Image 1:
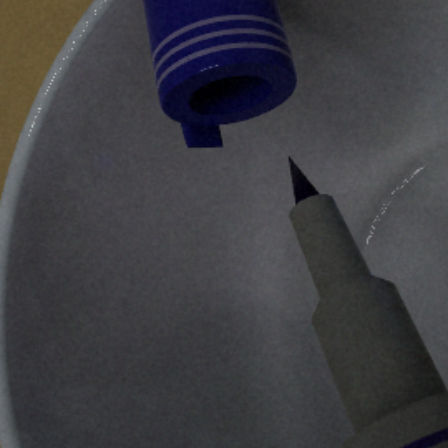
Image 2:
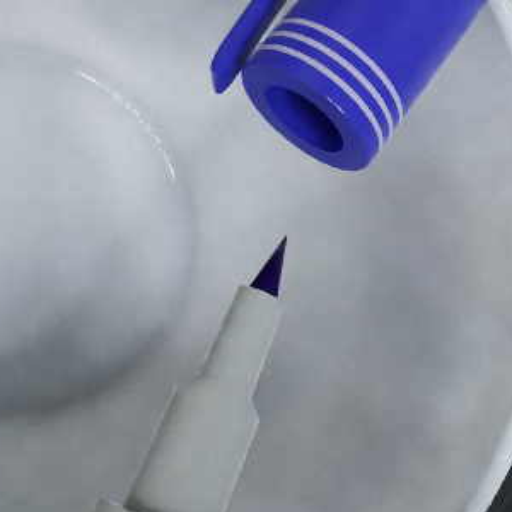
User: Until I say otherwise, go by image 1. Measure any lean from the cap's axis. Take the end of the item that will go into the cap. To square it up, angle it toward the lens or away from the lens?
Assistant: Toward the lens
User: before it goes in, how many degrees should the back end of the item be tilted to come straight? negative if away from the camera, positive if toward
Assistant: -12°
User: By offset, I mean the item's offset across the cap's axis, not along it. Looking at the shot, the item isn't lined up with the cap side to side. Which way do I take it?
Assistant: Left
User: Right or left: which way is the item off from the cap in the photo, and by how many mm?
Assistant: Right, 5.4 mm
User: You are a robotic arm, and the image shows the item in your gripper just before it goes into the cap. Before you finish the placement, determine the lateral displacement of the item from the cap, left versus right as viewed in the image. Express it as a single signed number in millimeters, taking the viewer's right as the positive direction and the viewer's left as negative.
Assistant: +5.4 mm
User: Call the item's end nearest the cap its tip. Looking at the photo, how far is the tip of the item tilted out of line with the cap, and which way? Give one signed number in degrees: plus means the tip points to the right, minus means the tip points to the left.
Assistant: -8°
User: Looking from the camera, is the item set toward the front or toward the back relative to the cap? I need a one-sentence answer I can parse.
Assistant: It is set toward the front.
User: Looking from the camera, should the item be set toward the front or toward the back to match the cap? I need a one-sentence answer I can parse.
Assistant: It should be set toward the back.
